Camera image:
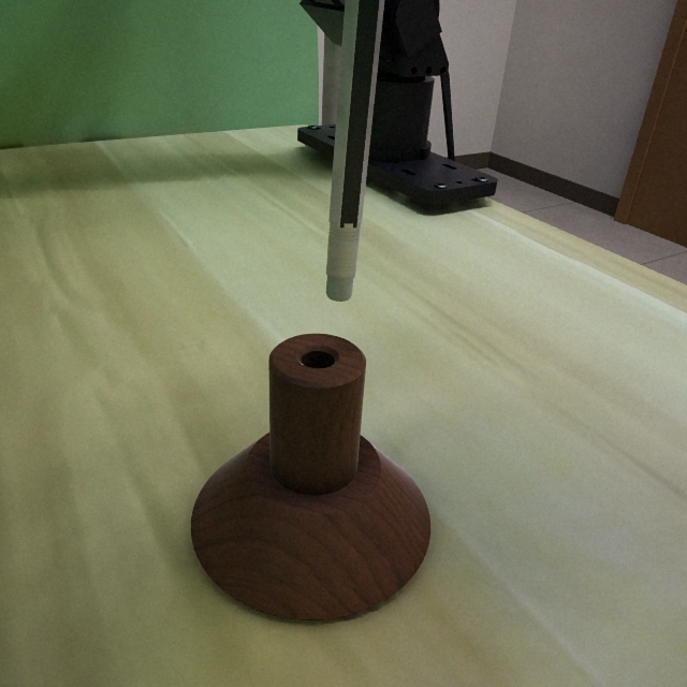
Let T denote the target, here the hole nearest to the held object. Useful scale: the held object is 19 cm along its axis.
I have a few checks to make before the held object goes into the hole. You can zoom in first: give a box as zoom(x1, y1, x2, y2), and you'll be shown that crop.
zoom(200, 160, 460, 420)
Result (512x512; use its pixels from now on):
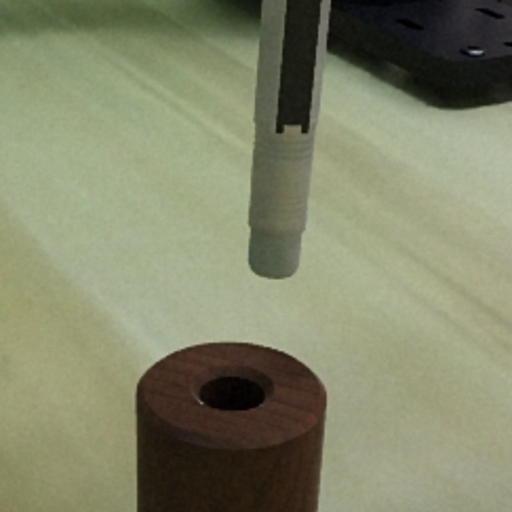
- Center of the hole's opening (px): x=232, y=387
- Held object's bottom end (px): x=272, y=270
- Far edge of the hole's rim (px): x=233, y=367
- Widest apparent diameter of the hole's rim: 75 px
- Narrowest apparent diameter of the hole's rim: 41 px
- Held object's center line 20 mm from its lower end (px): x=285, y=122
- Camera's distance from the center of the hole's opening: 16.6 cm
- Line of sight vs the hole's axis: 57°
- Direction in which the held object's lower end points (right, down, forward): [-0.08, 0.85, 0.53]
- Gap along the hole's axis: 17.4 mm
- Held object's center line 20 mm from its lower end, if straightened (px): x=280, y=121
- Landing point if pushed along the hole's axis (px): x=266, y=384

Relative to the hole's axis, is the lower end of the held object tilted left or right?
Left

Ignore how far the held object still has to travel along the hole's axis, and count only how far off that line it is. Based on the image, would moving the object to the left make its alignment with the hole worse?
No

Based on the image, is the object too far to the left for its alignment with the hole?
No

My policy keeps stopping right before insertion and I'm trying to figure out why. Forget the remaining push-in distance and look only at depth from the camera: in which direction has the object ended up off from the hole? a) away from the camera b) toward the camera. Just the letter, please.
a
